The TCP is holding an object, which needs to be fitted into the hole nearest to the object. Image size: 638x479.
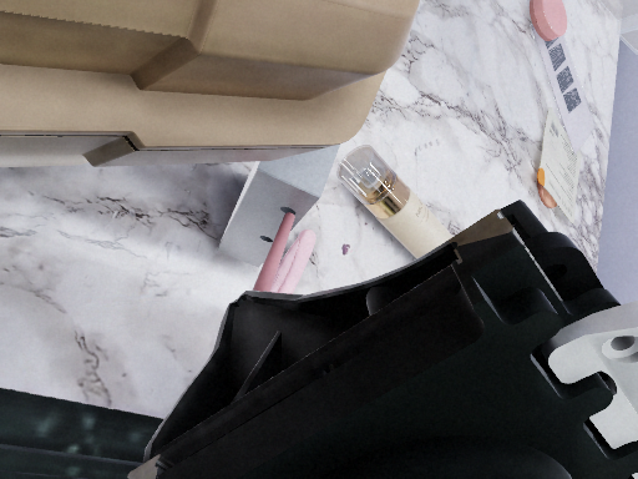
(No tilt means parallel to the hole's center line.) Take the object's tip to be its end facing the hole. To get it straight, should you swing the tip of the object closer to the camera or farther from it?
closer
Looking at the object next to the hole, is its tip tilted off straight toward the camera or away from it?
Its tip is tilted off away from the camera.
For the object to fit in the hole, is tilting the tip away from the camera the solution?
No
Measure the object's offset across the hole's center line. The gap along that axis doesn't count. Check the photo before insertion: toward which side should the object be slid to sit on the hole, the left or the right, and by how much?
The left, 2 mm
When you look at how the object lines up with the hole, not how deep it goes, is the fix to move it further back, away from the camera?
Yes
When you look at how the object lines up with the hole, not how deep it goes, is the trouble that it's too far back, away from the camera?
No
